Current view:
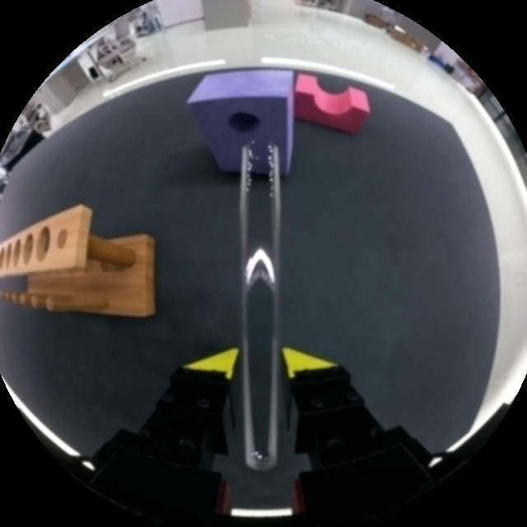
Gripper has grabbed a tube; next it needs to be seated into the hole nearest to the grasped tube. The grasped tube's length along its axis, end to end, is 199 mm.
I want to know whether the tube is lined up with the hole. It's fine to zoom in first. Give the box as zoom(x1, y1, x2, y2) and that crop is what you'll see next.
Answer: zoom(160, 70, 360, 270)
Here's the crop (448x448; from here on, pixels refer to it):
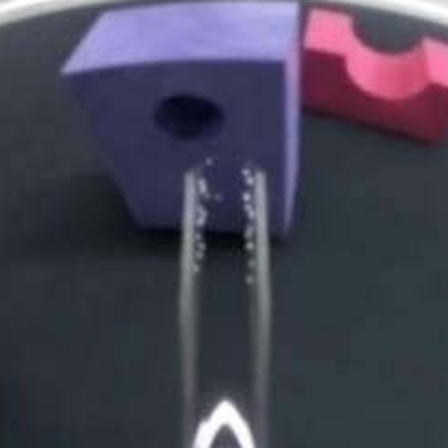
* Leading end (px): (225, 178)
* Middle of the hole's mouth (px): (188, 118)
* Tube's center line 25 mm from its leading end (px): (225, 254)
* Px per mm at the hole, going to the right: 3.5
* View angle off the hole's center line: 44°
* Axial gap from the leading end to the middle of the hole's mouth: 17.0 mm
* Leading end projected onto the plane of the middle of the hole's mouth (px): (235, 137)
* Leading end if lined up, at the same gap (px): (174, 158)
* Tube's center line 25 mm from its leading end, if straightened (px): (207, 252)

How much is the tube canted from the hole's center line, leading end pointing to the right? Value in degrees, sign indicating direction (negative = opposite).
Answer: -10

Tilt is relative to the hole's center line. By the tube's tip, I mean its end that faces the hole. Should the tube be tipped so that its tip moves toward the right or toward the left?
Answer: Its tip should move toward the right.

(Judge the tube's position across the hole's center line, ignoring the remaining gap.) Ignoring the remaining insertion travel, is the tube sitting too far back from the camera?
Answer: Yes.

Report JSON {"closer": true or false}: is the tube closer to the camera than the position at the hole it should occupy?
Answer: {"closer": false}
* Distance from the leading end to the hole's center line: 14.8 mm
